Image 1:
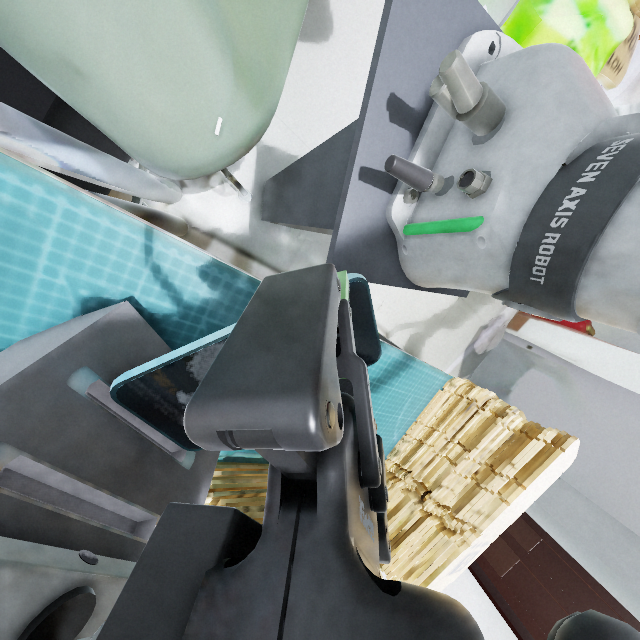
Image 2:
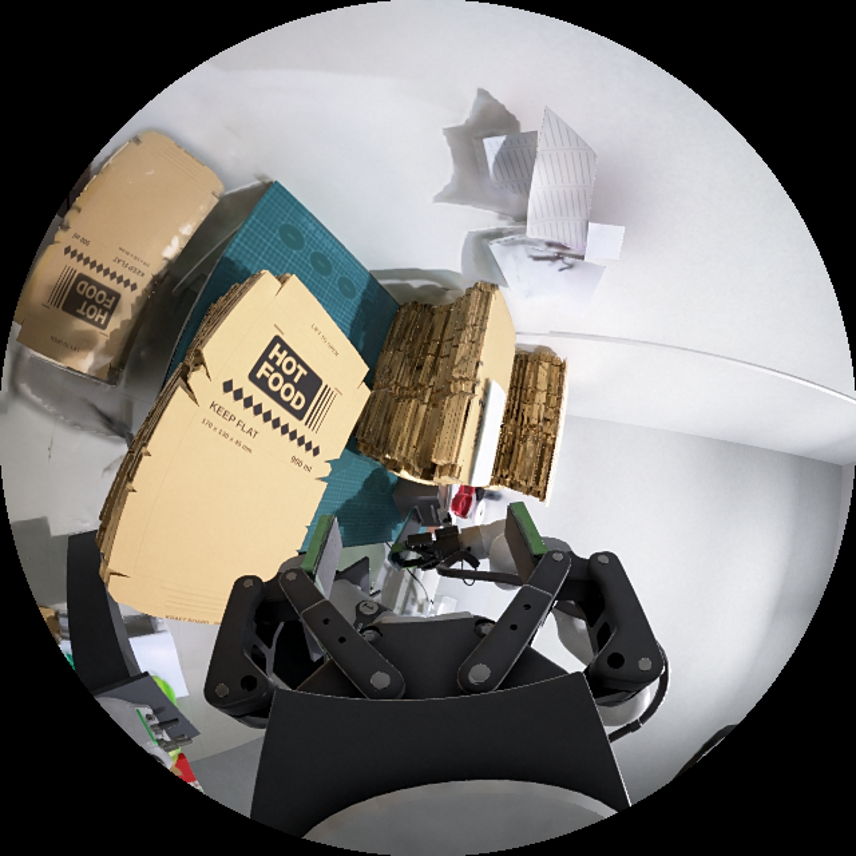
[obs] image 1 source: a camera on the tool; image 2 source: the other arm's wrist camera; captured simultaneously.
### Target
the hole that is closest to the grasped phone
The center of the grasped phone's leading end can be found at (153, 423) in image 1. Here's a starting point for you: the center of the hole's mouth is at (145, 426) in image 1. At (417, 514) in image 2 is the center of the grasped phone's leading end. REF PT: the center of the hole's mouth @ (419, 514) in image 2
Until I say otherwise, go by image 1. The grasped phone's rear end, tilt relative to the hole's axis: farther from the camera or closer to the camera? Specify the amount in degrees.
9° farther
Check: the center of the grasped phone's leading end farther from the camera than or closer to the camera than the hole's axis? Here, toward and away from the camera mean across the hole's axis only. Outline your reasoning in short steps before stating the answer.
Image 1: leading end at (153, 423), hole at (145, 426)
Image 2: leading end at (417, 514), hole at (419, 514)
Let g be the gap along the axis, d the offset away from image 1's camera, and s the offset downward in image 1
s ≈ -0.3 mm
In image 1 it looks 4.3 mm out along the axis: 0.68 g + 0.73 d = 4.3
In image 2 it looks 1.2 mm out along the axis: 0.83 g - 0.27 d - 0.49 s = 1.2
Solving: g = 2.4 mm, d = 3.6 mm
Answer: Farther
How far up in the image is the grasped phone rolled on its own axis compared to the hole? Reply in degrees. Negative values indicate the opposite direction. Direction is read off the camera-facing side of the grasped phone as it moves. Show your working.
Across its leading end, its midline runs from (109, 391) to (187, 447)
Matched to the hole, that would run from (110, 390) to (186, 448)
So it's rolled about 2° down in the image
Answer: -2
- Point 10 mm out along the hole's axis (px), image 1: (158, 422)
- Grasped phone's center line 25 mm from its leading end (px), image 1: (189, 405)
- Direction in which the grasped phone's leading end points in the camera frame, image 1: [-0.90, 0.42, -0.10]
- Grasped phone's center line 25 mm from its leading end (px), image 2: (414, 521)
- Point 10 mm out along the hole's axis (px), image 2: (418, 517)
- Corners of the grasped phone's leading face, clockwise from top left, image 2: (413, 506), (416, 507), (422, 521), (419, 521)
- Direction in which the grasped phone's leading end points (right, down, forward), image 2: [0.36, -0.63, 0.69]
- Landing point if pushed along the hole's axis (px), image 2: (418, 513)
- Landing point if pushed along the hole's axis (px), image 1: (150, 424)
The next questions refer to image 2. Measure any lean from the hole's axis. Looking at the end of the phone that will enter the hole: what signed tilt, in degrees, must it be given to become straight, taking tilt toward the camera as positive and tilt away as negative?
-5°
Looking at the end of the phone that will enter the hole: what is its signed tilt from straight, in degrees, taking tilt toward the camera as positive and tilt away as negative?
5°
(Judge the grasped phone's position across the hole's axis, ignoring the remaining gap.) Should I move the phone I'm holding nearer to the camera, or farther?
I should move it farther.
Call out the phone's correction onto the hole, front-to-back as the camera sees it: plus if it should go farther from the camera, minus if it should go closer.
+1.4 mm
